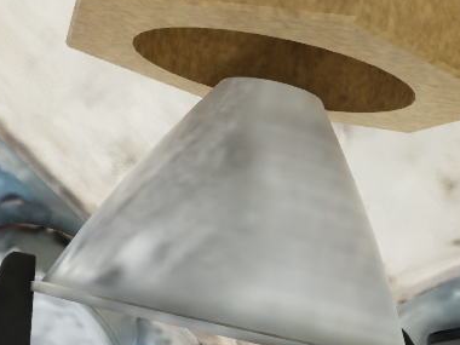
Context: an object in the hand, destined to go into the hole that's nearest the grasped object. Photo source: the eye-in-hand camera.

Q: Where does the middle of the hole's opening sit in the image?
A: [271, 74]

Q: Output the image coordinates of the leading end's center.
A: [270, 93]

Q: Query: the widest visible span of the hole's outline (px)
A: 289

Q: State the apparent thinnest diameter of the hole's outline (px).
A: 65

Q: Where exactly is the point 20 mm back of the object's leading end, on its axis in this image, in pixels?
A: [239, 243]

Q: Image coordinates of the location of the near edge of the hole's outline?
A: [279, 37]

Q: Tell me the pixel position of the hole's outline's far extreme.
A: [266, 101]

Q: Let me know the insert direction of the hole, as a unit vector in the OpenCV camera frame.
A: [0.21, -0.96, 0.18]

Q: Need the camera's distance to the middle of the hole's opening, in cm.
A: 12.1 cm

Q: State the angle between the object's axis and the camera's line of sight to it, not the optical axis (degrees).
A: 77

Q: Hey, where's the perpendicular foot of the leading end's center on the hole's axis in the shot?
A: [268, 90]

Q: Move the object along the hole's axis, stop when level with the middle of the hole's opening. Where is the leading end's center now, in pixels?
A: [274, 77]

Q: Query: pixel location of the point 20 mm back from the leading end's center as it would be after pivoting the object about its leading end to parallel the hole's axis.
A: [239, 243]

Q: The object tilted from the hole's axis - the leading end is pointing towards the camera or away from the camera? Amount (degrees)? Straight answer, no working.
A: 2° away

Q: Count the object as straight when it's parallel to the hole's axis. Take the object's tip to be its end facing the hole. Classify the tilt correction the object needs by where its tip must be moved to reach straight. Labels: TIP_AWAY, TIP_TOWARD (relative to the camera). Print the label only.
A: TIP_TOWARD

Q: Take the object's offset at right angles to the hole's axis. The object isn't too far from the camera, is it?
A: Yes, it is.

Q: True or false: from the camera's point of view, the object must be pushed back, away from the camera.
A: False
